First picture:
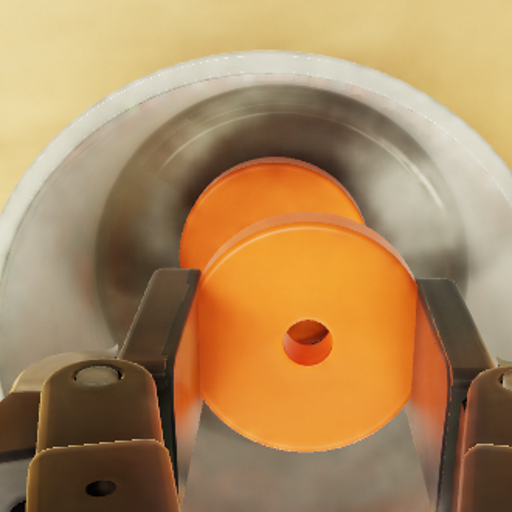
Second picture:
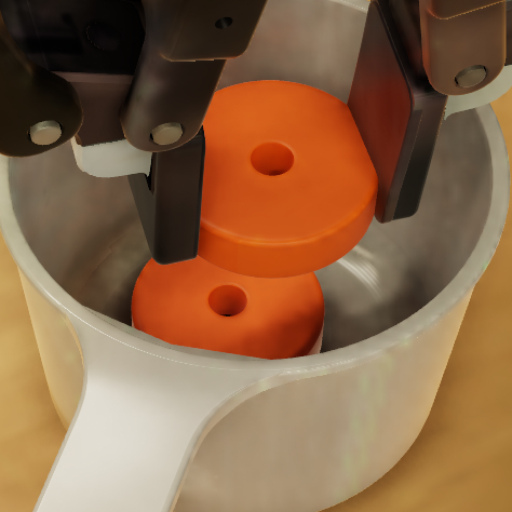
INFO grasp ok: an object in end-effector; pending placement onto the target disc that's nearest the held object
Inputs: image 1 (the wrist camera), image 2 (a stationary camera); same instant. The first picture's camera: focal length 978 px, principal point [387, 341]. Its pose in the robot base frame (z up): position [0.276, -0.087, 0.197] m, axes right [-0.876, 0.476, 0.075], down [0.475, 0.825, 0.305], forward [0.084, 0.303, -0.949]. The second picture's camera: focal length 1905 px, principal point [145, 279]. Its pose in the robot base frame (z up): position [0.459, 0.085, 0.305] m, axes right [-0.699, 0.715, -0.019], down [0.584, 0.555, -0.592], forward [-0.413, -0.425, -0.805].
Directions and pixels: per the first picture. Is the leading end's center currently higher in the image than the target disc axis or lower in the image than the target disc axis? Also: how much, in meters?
lower, 0.003 m
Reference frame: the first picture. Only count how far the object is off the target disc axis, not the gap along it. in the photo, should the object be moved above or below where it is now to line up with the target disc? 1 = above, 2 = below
1
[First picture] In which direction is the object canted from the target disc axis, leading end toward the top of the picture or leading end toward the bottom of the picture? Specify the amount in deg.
up, 1°
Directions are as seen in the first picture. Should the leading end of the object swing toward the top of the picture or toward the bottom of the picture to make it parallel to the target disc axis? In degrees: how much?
down, 1°
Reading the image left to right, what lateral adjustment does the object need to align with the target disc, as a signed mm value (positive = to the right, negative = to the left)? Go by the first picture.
-6 mm
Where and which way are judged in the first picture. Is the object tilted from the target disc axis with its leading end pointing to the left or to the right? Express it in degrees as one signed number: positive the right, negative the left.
0
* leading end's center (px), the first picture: [307, 323]
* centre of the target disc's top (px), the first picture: [276, 260]
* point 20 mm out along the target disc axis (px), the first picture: [272, 286]
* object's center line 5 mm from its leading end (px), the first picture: [308, 332]
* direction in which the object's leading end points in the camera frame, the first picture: [-0.08, -0.31, 0.95]
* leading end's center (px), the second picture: [269, 195]
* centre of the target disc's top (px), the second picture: [228, 302]
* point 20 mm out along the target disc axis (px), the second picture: [230, 237]
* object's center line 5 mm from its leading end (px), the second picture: [271, 177]
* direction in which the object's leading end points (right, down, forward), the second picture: [0.01, 0.59, 0.81]
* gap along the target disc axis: 0.033 m
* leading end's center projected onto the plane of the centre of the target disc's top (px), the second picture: [263, 305]
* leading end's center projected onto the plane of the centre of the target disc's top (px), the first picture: [308, 273]
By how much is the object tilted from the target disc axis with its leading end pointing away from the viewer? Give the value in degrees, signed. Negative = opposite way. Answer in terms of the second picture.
0
